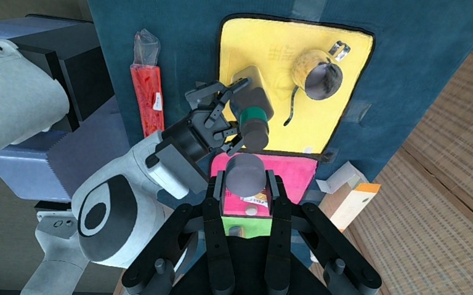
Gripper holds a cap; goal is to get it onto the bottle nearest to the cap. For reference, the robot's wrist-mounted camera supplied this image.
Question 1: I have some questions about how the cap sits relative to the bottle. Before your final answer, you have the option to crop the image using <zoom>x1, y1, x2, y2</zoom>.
<zoom>200, 110, 300, 210</zoom>
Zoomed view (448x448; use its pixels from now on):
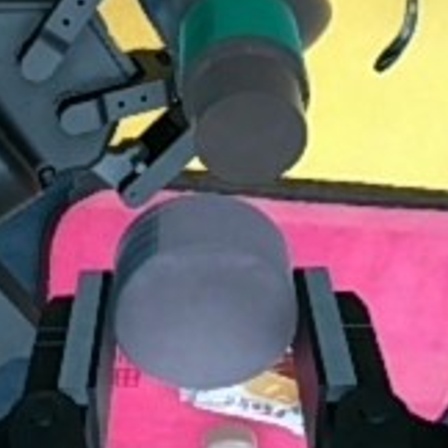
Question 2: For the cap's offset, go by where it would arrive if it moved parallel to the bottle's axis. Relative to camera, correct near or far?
Far
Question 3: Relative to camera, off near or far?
Near
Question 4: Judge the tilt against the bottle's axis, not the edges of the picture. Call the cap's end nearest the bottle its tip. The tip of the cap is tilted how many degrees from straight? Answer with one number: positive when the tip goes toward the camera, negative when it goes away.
-7°
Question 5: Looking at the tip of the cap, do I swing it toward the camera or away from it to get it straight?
Toward
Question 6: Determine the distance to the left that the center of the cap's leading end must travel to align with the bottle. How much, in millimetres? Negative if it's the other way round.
-15
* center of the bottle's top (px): (250, 140)
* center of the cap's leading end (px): (201, 265)
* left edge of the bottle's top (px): (192, 145)
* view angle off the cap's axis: 37 degrees
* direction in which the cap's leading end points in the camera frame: [0.01, -0.51, 0.86]
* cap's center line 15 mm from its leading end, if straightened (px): (204, 315)
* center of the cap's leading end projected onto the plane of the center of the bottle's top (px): (193, 124)
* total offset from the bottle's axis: 17 mm
